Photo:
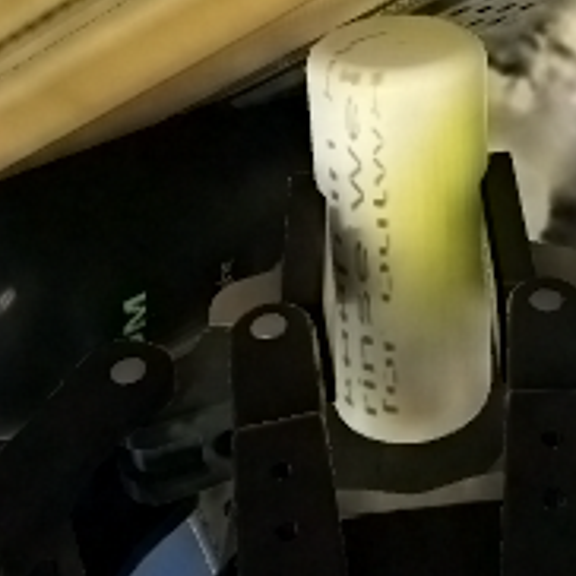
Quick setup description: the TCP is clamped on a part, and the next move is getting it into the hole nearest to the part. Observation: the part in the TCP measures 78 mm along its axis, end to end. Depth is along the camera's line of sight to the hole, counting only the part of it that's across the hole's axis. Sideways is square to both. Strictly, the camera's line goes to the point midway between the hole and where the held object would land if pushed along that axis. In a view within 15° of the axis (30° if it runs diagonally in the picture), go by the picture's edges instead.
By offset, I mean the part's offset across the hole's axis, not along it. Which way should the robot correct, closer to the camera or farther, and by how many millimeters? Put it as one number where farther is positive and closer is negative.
+2.1 mm

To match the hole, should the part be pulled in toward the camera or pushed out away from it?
Pushed out

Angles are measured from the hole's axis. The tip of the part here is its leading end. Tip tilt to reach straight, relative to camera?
13° toward the camera.

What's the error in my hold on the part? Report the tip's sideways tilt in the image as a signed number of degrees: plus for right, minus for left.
-21°

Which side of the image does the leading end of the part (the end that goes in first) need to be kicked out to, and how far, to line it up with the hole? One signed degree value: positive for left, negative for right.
-21°
